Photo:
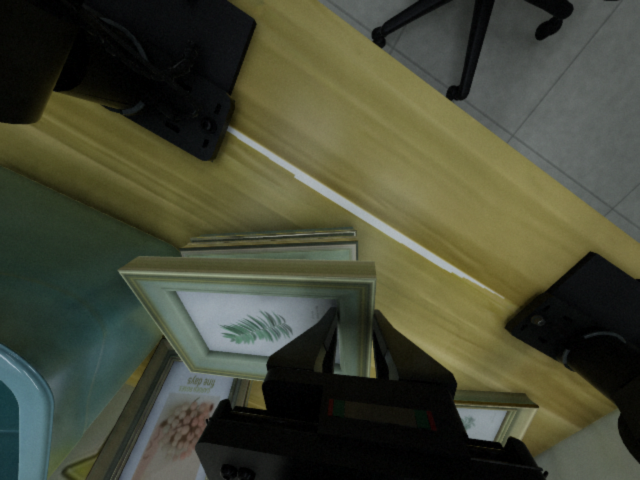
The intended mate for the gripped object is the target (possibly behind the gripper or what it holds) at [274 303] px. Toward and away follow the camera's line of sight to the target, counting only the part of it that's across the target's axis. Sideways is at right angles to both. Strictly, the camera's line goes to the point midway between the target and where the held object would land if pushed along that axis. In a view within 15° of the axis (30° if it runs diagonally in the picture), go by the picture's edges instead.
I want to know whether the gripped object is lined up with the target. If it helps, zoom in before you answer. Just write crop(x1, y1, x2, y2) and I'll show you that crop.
crop(80, 120, 440, 480)
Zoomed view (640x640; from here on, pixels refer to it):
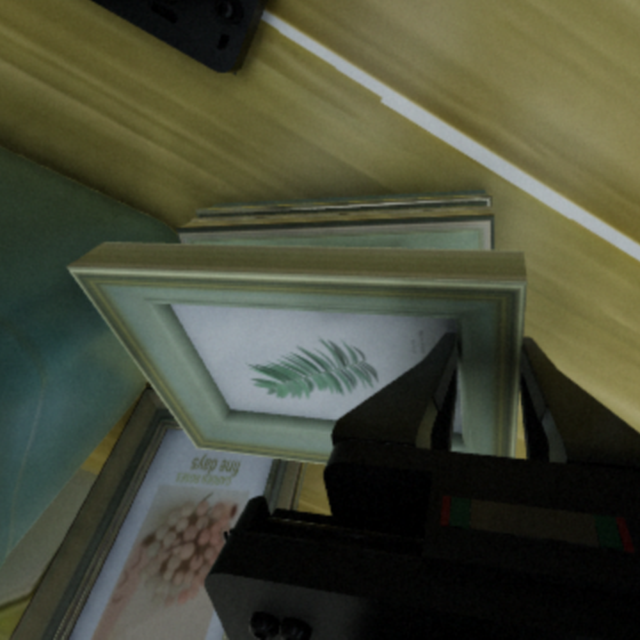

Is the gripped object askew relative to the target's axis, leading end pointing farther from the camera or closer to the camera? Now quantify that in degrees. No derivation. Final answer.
13° closer

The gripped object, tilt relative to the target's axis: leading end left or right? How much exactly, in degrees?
1° right

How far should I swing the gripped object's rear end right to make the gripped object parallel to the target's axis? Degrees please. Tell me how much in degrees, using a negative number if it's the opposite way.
1

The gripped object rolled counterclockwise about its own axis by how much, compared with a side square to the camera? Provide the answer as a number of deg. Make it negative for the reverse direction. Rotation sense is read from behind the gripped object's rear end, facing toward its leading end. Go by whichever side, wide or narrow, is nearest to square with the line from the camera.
28

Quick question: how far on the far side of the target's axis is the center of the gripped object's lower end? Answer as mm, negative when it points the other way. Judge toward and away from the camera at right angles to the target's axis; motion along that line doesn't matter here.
-13.0

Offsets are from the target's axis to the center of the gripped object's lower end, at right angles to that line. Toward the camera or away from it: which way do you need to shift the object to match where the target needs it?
Away

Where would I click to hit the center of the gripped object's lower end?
[328, 356]

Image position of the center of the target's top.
[345, 325]

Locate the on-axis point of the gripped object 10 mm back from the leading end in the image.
[321, 373]

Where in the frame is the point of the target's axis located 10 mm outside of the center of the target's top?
[341, 335]

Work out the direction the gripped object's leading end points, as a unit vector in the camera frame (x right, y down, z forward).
[0.15, -0.51, 0.85]

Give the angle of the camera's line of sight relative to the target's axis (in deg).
38

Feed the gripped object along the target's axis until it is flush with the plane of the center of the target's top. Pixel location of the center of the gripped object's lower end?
[348, 308]

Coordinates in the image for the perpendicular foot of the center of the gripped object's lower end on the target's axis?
[325, 376]

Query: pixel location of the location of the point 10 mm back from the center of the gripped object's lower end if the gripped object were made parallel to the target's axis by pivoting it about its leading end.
[322, 370]
